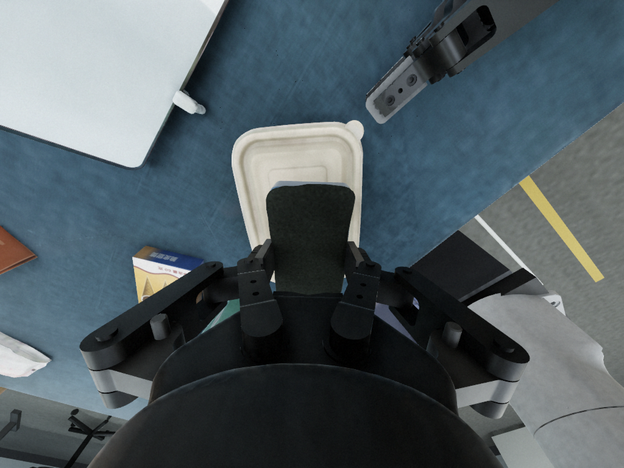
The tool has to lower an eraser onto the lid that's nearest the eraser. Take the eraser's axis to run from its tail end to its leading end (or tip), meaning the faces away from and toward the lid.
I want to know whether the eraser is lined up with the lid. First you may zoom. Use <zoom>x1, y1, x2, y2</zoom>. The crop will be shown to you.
<zoom>190, 60, 450, 320</zoom>
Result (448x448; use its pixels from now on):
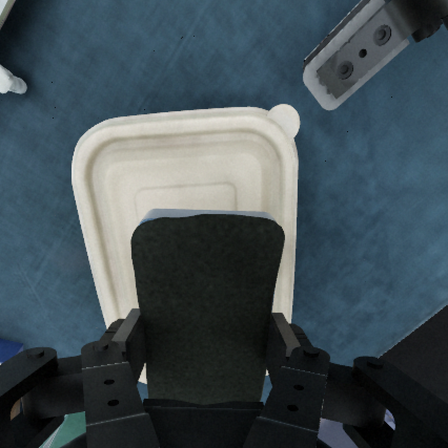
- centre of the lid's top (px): (192, 280)
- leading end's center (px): (206, 320)
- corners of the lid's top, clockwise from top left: (131, 188), (235, 182), (240, 352), (159, 355)
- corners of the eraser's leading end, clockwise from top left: (143, 207), (276, 211), (252, 402), (156, 399)
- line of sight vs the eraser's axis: 33 degrees
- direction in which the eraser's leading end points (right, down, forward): [0.00, -0.50, 0.87]
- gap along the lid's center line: 54 mm
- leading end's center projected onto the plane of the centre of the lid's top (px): (209, 272)
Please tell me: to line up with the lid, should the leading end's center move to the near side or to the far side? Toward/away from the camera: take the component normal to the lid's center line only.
far side
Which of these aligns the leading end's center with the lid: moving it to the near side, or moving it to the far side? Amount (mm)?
far side, 7 mm
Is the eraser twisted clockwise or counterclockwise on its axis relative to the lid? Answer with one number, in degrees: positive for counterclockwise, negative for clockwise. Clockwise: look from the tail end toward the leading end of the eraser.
-5
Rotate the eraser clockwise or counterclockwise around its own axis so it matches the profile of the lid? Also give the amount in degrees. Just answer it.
counterclockwise, 5 degrees
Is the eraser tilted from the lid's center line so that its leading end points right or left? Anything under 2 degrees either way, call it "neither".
neither
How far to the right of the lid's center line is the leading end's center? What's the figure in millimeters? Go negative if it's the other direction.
10
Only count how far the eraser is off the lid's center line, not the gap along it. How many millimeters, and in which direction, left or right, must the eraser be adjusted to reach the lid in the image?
10 mm, left
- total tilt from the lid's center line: 1 degree
